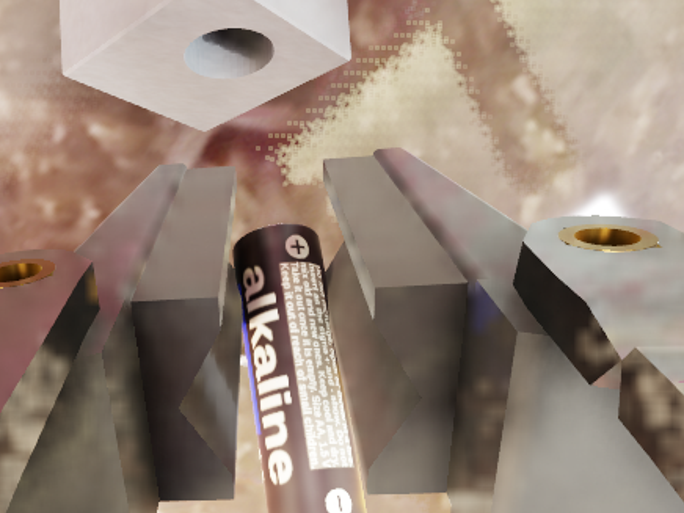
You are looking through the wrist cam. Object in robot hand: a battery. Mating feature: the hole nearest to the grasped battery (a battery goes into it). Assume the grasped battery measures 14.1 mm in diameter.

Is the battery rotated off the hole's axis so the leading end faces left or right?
left

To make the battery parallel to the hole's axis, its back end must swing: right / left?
left

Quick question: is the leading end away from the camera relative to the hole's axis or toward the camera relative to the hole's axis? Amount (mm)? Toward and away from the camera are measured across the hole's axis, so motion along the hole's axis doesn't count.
0.7 mm away

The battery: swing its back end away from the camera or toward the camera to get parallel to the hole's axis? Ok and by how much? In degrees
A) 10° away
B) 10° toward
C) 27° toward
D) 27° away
A
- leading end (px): [273, 236]
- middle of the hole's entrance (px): [229, 55]
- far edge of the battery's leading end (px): [274, 254]
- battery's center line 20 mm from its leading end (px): [291, 353]
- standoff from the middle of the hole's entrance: 30.7 mm
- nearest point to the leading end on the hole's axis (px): [239, 237]
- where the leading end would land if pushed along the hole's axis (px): [262, 54]
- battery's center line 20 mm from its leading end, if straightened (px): [281, 358]
